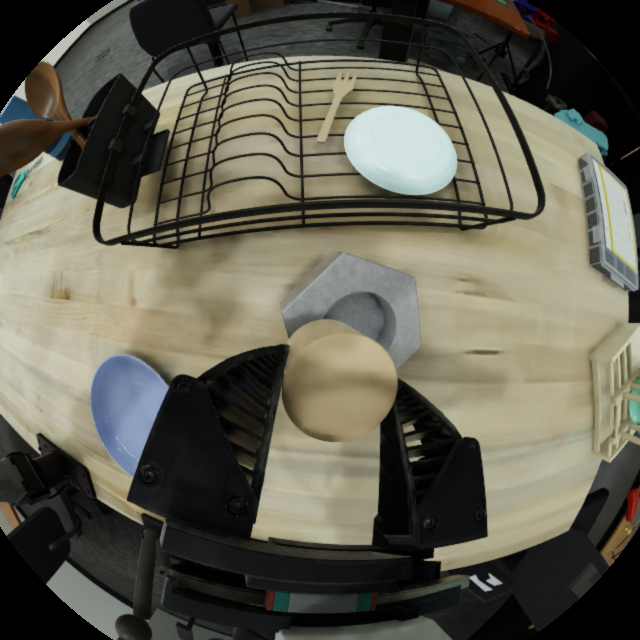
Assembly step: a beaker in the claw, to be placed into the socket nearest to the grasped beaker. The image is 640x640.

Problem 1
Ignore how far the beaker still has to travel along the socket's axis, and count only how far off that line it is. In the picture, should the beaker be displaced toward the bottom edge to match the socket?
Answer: No
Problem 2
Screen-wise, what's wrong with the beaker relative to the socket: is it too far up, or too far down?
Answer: It's too far down on the screen.
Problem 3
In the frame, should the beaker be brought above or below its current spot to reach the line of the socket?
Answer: Above
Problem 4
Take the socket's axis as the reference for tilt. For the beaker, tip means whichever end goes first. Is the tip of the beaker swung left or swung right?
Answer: It's swung right.
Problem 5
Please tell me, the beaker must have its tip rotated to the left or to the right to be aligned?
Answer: To the left.
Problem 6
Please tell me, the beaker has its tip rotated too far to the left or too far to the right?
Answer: Too far to the right.
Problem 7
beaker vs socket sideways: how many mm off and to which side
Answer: 30.8 mm, left
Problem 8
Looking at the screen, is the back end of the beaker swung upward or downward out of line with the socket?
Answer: upward
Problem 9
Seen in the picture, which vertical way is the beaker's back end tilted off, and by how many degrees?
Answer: Up, 11°
